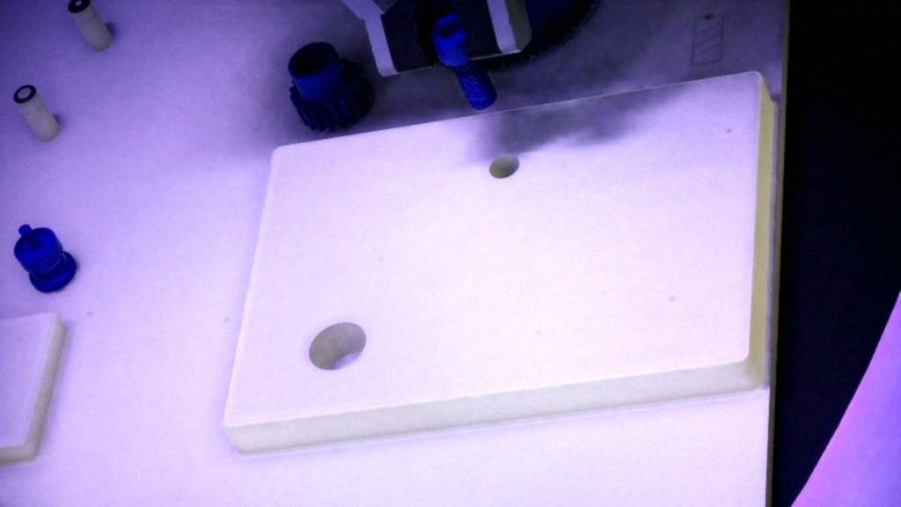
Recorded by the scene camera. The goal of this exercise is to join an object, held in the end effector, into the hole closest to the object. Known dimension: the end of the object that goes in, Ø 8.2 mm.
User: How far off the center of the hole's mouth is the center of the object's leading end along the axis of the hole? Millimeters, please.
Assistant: 24.9 mm
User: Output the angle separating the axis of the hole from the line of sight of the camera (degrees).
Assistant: 47°
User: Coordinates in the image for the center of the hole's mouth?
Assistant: [504, 166]
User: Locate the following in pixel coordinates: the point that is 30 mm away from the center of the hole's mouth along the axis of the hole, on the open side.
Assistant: [471, 95]
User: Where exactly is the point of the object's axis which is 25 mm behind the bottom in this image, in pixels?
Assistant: [453, 38]
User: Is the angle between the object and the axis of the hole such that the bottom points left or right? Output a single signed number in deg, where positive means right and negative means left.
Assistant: 1
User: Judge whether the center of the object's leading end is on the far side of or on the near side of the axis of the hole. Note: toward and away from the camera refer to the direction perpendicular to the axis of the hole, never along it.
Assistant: Far side
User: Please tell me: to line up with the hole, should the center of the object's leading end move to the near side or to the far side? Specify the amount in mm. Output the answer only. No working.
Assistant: Near side, 2.0 mm
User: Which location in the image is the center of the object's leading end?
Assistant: [483, 99]
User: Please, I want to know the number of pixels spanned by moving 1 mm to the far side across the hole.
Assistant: 2.4
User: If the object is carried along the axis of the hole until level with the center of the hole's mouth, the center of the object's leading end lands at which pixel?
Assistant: [510, 157]
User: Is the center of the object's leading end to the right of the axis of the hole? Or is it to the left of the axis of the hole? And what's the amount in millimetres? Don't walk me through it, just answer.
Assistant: Right, 2.6 mm
